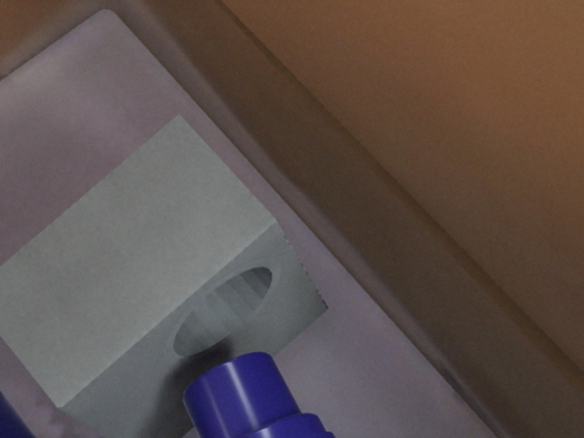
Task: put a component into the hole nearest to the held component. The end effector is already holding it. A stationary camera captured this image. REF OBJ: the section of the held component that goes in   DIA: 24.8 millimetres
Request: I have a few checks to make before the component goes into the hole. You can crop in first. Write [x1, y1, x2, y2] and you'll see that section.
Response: [90, 158, 370, 438]
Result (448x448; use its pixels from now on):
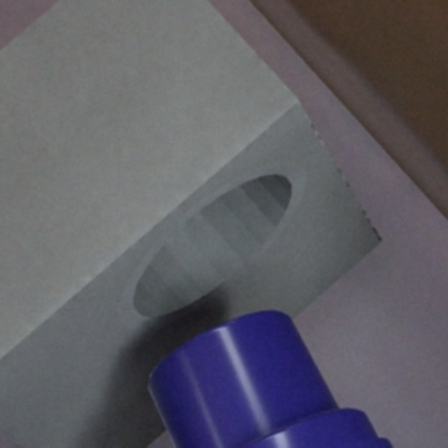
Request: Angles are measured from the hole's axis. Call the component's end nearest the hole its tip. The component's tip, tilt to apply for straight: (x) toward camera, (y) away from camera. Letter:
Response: y
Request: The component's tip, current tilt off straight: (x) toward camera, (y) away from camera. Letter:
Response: x
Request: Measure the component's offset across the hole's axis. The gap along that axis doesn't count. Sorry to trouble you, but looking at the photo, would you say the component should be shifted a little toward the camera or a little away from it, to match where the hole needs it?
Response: toward
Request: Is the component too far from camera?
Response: Yes
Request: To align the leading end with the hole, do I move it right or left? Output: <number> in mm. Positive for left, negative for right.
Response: -9.7
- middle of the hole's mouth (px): [213, 246]
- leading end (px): [216, 346]
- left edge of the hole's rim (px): [136, 312]
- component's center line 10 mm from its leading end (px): [245, 404]
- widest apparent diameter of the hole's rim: 202 px
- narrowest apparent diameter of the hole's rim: 70 px
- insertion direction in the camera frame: [-0.63, -0.68, 0.36]
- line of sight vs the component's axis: 76 degrees
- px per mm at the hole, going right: 6.5
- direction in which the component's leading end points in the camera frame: [-0.44, -0.84, 0.32]
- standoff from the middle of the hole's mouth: 10.8 mm
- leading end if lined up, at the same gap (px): [257, 296]
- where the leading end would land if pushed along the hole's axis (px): [174, 297]
